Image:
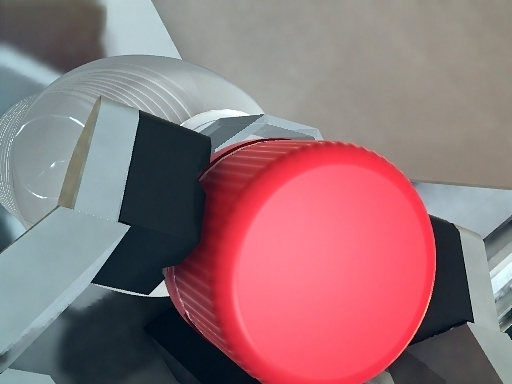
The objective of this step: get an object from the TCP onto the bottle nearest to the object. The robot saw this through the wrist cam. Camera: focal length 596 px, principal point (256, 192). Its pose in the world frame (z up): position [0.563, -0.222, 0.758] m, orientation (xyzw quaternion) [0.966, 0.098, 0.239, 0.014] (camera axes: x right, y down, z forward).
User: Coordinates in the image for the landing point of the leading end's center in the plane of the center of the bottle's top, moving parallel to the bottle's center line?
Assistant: (247, 239)

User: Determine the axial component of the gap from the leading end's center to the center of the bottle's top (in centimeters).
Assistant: 0.54

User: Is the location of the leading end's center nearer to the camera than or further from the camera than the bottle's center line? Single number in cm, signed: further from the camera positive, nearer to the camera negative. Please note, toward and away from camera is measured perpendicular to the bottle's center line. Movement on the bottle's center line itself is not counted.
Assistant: -0.35

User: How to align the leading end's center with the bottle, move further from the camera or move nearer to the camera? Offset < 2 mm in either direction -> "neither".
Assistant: further

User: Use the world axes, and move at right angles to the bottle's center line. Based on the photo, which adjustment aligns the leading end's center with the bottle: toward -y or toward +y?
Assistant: +y

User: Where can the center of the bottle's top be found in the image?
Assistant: (277, 196)

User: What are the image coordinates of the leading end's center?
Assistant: (263, 245)

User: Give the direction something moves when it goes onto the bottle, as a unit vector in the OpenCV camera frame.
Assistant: [-0.46, -0.07, 0.89]

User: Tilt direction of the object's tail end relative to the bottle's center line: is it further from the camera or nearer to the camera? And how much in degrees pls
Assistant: 4° nearer

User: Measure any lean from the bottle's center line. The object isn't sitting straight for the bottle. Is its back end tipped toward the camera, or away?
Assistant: Toward

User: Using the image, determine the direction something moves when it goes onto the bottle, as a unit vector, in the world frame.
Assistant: [0.00, 0.00, -1.00]

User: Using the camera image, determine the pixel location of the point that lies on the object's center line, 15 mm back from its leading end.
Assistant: (312, 262)

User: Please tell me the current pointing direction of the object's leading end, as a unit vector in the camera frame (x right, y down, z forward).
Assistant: [-0.39, -0.07, 0.92]

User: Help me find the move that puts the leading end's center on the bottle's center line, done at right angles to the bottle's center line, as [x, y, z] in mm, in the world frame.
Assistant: [3.8, 7.7, 0.0]
